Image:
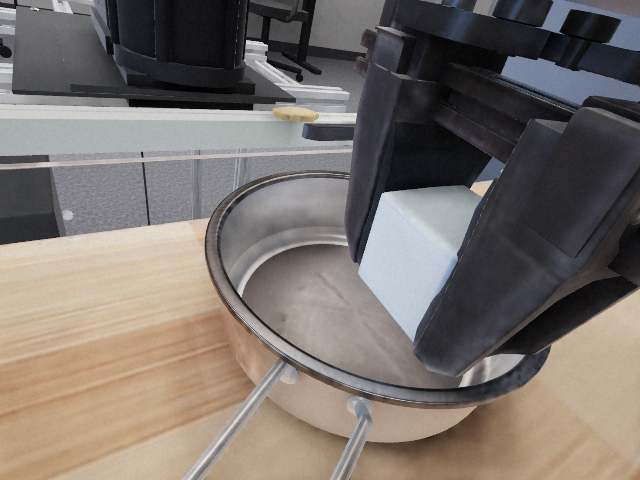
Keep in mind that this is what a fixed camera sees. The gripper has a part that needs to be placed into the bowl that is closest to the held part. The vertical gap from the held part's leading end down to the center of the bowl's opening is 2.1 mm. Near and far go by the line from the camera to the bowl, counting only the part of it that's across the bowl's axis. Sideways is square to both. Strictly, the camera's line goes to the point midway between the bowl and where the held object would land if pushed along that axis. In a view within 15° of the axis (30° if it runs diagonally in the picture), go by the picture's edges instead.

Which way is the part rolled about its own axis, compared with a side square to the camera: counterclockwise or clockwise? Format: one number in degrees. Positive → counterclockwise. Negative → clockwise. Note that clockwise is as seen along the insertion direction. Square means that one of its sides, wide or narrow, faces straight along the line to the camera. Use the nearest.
-34.9

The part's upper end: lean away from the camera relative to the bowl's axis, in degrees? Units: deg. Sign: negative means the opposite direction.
-1.1

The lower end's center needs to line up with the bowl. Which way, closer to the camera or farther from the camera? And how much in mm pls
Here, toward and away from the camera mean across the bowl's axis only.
Farther, 15.4 mm

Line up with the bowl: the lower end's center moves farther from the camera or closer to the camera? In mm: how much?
Farther, 15.4 mm

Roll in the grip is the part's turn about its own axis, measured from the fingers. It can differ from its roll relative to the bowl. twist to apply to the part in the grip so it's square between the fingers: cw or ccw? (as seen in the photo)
cw

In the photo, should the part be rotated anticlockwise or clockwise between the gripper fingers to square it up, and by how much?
It should be rotated 5.4° clockwise between the fingers.

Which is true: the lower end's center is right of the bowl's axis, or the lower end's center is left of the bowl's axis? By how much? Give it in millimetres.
Right, 15.0 mm

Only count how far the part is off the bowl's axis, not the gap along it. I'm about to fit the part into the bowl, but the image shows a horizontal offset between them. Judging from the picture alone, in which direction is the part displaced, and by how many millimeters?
Right, 15.0 mm.

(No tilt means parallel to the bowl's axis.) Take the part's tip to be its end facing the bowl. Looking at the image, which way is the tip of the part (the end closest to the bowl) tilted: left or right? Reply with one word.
right

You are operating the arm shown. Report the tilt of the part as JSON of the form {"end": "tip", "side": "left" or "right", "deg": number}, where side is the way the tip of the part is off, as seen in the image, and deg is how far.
{"end": "tip", "side": "right", "deg": 1.9}
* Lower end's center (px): (423, 294)
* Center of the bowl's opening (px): (379, 246)
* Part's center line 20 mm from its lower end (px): (454, 226)
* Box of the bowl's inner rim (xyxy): [220, 174, 538, 385]
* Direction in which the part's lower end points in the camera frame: [-0.17, 0.80, 0.57]
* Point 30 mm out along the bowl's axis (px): (416, 147)
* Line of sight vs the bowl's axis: 57.3°
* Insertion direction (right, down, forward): [-0.21, 0.80, 0.56]
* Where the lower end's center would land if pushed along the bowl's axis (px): (420, 301)
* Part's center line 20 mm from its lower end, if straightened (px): (458, 226)
